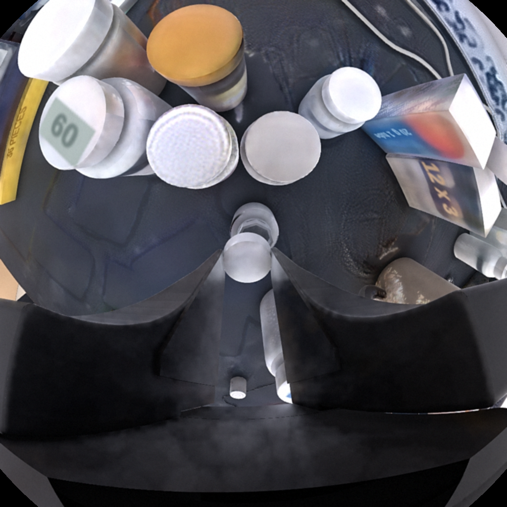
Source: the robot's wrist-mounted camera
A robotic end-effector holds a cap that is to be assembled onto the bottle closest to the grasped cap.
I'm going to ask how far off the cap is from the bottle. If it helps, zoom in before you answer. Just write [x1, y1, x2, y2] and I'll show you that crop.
[210, 190, 310, 290]
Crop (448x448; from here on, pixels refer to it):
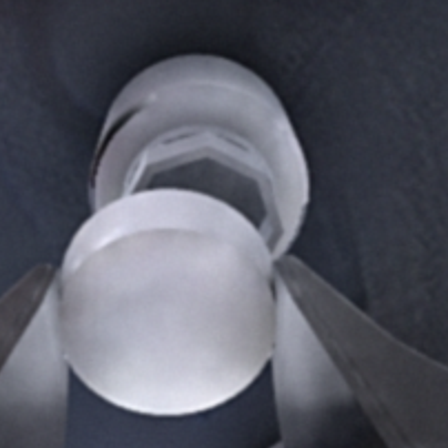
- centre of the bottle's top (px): (201,226)
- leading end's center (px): (167,280)
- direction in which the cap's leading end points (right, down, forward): [-0.03, -0.51, 0.86]
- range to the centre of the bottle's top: 13.5 cm
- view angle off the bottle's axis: 19.6 degrees
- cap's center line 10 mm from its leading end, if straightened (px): (167,313)
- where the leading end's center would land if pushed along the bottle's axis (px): (167,261)
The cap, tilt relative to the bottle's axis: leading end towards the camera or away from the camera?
towards
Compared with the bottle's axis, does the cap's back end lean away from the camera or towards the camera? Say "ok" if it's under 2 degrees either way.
away
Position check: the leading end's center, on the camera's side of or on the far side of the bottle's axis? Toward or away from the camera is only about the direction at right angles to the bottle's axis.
far side
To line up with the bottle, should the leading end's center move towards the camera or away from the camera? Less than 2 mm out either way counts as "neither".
towards
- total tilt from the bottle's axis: 8.0 degrees
